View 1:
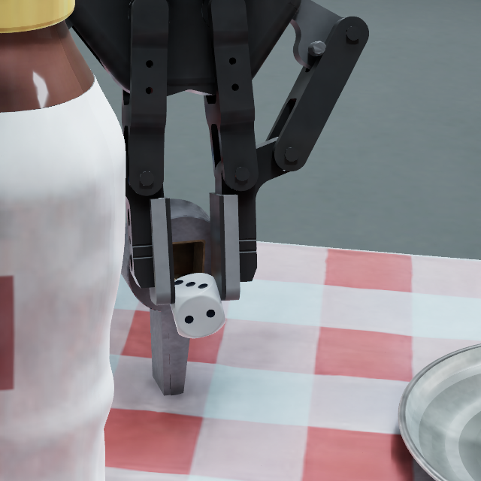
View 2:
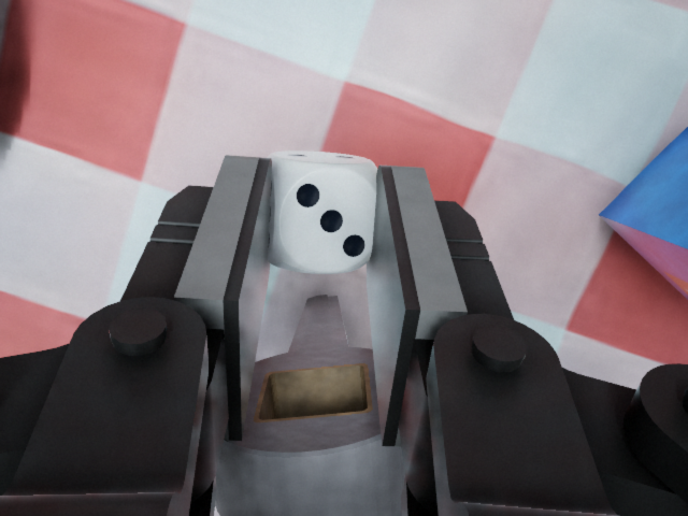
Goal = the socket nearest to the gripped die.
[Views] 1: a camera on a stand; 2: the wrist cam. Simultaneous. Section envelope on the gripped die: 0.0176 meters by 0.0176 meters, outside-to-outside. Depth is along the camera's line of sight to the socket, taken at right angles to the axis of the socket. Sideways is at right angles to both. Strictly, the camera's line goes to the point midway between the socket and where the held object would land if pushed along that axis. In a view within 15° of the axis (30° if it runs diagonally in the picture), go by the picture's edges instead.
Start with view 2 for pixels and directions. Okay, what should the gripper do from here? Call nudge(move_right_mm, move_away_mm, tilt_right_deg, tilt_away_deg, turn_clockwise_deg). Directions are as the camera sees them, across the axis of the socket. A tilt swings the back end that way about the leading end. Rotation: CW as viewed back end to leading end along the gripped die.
nudge(-2.6, 0.0, -9, 2, 15)

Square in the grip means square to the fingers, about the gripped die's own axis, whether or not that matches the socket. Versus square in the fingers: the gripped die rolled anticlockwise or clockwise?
Anticlockwise
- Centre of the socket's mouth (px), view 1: (179, 265)
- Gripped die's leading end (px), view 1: (192, 294)
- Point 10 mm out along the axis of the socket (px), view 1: (187, 276)
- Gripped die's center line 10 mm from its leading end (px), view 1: (196, 307)
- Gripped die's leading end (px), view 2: (315, 260)
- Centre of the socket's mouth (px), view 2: (314, 390)
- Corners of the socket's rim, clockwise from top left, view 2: (269, 373), (363, 364), (368, 410), (257, 420)
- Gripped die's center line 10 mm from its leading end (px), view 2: (318, 202)
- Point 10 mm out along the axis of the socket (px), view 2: (308, 338)
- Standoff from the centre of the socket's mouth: 23.8 mm
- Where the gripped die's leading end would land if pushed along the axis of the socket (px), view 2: (329, 388)
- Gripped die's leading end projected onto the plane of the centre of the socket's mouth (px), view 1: (172, 266)
